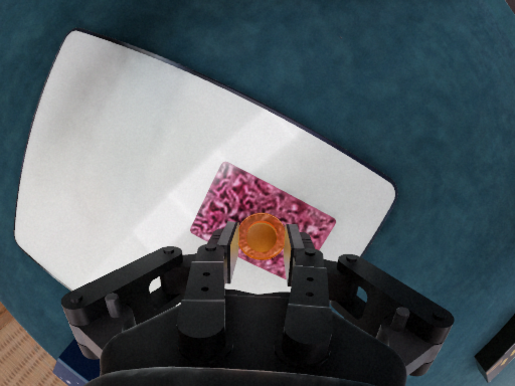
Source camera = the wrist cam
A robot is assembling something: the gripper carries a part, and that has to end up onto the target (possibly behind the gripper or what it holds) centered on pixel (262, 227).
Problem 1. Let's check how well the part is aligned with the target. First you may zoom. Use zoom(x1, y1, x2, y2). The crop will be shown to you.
zoom(120, 110, 370, 360)
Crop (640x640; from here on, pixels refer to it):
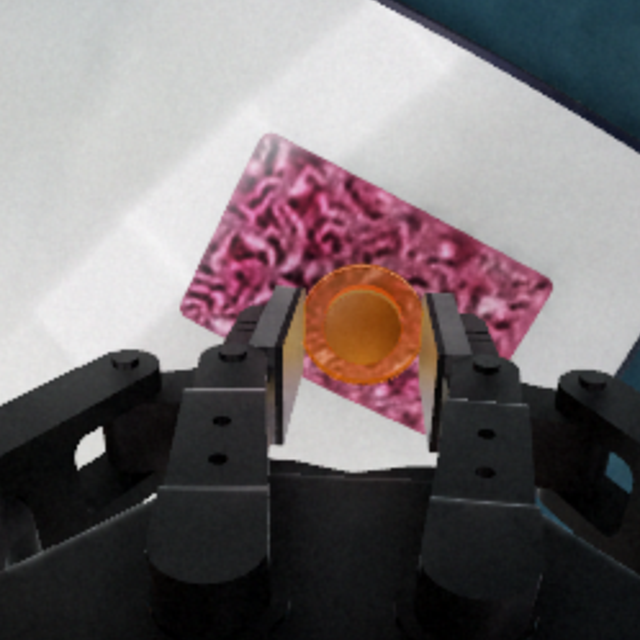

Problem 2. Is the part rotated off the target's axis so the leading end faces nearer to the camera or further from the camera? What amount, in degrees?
1.5° further

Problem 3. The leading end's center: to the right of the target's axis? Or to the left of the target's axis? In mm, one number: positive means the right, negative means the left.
-0.4

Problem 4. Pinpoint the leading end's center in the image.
(362, 321)

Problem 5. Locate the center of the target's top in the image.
(365, 300)

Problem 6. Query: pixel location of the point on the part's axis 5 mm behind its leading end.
(362, 328)

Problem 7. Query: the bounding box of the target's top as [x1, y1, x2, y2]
[175, 127, 558, 447]

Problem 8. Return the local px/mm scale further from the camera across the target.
3.6

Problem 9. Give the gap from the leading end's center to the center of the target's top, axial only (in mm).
17.2

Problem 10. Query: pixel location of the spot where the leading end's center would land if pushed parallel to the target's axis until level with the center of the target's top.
(363, 298)

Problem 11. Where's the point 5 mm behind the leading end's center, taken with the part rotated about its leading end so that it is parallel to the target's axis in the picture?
(362, 329)
